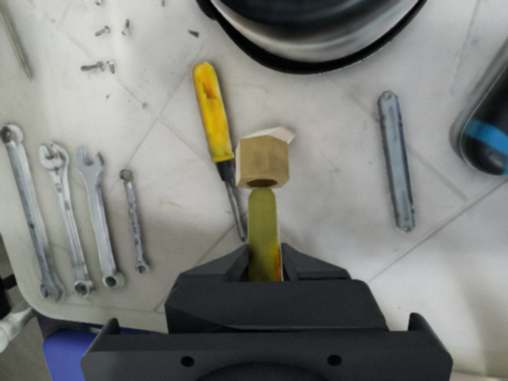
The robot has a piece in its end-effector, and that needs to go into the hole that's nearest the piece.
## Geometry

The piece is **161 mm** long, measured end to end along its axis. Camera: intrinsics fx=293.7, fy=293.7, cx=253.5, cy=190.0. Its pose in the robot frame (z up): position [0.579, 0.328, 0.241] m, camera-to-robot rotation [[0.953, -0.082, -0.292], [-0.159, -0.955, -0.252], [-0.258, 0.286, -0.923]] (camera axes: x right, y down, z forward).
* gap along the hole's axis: 5 mm

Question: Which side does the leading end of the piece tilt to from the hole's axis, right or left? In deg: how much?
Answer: 0°
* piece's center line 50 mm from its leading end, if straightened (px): (264, 268)
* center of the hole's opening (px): (261, 183)
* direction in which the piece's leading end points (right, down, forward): [-0.02, -0.94, 0.33]

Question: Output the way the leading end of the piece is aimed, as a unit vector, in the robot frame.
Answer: [-0.04, 0.82, -0.57]
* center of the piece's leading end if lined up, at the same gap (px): (262, 190)

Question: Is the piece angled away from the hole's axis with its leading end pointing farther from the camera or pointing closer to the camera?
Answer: farther

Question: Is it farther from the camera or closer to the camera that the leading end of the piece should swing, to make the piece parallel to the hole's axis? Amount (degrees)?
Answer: closer, 5°
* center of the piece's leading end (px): (262, 189)
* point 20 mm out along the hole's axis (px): (262, 212)
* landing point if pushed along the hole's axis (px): (261, 182)

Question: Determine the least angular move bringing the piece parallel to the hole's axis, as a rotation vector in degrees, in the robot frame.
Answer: [5, 0, -1]

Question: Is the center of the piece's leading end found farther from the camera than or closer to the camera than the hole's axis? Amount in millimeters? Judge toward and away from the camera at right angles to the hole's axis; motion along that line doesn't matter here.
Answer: Can't tell exactly from this view: somewhere between 6 mm closer and 5 mm farther. A closer look or another angle would help.
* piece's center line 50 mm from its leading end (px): (264, 267)
